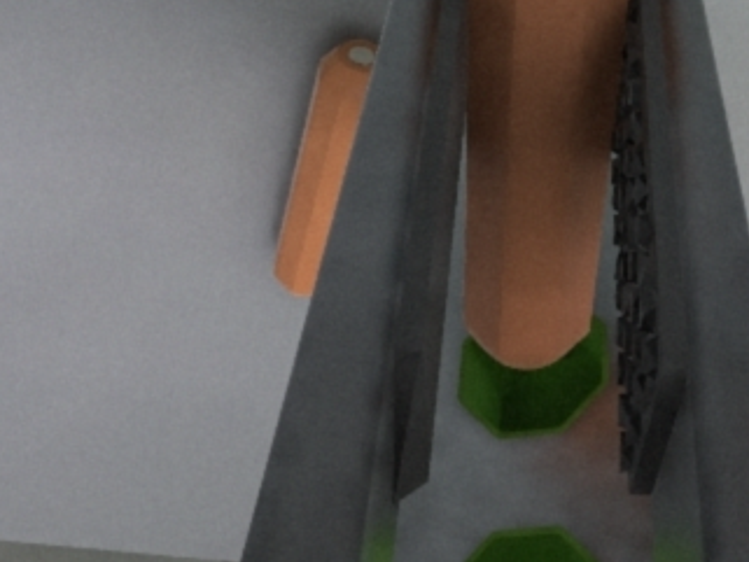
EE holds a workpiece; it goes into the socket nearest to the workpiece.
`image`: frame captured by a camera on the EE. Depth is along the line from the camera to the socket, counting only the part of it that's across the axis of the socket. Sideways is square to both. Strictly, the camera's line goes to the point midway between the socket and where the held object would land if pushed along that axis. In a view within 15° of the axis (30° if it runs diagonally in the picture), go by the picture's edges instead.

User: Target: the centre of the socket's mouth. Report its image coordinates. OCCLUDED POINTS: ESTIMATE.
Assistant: (532, 362)
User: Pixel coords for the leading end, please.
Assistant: (525, 337)
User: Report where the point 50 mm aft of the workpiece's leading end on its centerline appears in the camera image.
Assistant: (544, 56)
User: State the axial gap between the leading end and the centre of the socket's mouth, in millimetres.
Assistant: 4.1 mm
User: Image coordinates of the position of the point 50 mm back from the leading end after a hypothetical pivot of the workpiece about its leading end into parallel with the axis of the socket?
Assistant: (405, 103)
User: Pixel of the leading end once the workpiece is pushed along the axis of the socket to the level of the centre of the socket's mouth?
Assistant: (532, 352)
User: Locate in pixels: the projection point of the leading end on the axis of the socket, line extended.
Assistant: (525, 347)
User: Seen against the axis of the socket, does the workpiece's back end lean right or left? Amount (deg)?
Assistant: right, 19°
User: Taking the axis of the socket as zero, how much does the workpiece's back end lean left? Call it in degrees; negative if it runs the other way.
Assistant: -19
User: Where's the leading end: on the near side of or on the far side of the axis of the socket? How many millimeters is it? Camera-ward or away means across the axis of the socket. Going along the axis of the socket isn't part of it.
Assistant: far side, 1.4 mm
